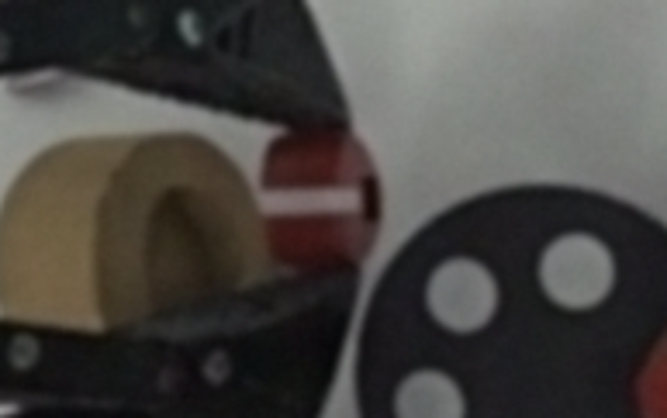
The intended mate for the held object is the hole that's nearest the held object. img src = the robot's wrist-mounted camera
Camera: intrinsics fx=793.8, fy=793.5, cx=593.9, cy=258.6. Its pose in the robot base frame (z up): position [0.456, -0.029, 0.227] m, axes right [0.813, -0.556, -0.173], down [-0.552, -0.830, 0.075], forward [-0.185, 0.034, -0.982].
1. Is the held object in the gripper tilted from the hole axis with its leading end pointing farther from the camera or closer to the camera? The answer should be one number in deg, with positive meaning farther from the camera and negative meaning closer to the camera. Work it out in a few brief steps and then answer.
Leading end at (288, 202)
10 mm back along its center line: (328, 200)
If it were straight, that would be at (326, 200)
The difference has a component of 2.5 px farther from the camera
At about 2.1 px/mm, that's 2.5 / 2.1 = 1.2 mm
Its tail end leans asin(1.2 / 10) = 7° that way, so its leading end points closer to the camera
=> -7
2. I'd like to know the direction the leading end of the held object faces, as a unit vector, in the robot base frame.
[-0.84, 0.53, 0.12]
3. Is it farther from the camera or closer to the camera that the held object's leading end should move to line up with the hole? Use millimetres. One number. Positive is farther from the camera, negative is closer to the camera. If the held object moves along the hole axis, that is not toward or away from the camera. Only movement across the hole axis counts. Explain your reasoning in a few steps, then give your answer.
Leading end at (288, 202), hole at (195, 261)
Gap along the axis ≈ 27.1 mm
Pushed straight in, it lands at (187, 205)
Its miss has a component of 4.5 px closer to the camera
Scale that way ≈ 2.7 px/mm
Offset = 4.5 / 2.7 = 1.7 mm
=> 1.7
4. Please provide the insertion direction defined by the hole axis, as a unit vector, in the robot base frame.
[-0.85, 0.53, 0.00]
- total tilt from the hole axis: 7°
